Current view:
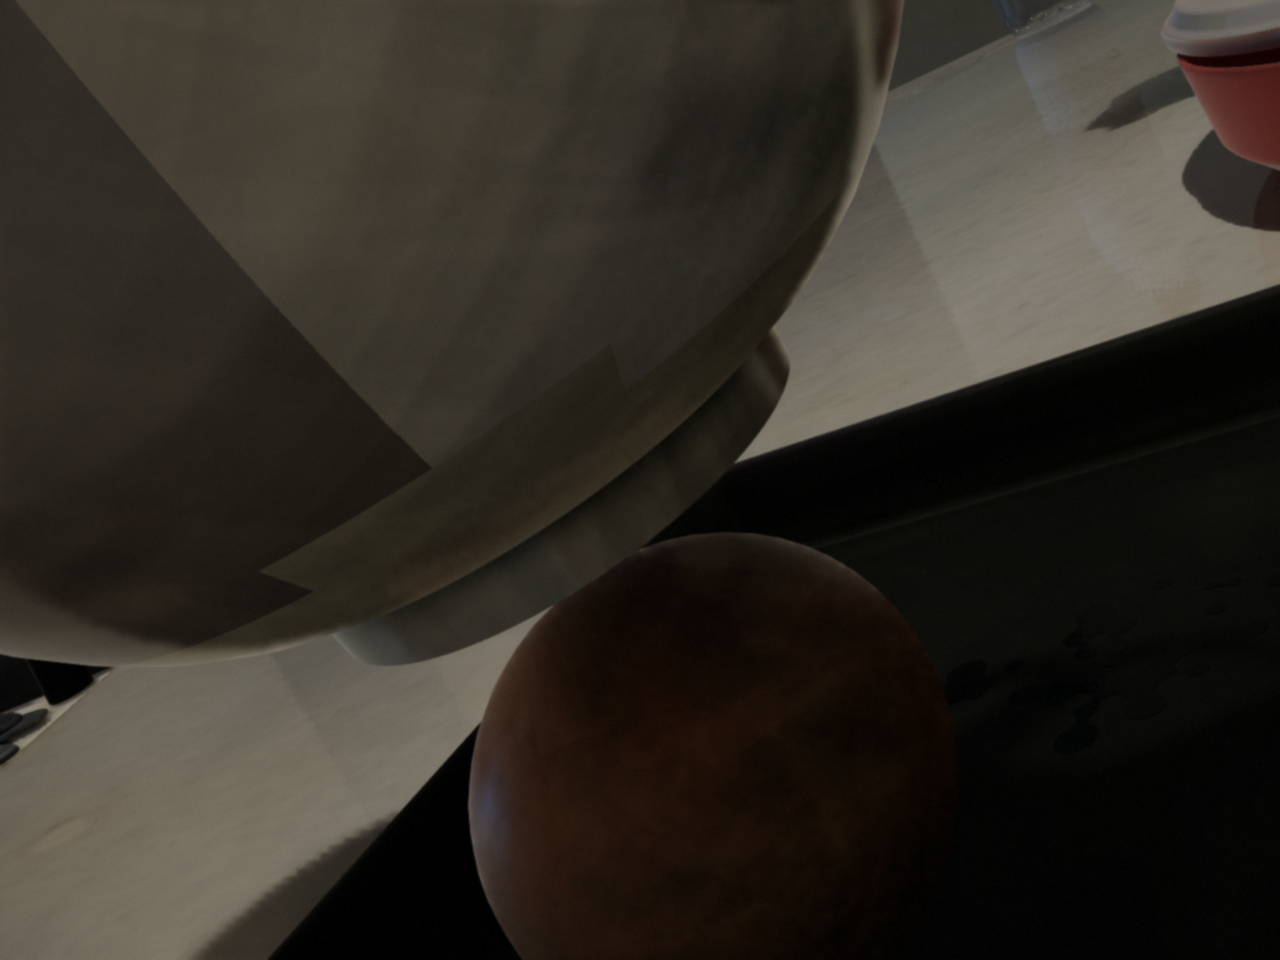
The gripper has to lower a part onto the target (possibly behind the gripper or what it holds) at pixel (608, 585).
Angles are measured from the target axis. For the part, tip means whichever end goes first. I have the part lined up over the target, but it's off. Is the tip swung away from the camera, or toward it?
Away from the camera.
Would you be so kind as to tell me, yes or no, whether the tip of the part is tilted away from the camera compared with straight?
Yes
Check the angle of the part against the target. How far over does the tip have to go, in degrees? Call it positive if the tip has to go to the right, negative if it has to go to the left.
-6.9°
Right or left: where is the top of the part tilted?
left
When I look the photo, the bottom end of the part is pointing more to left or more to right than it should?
right
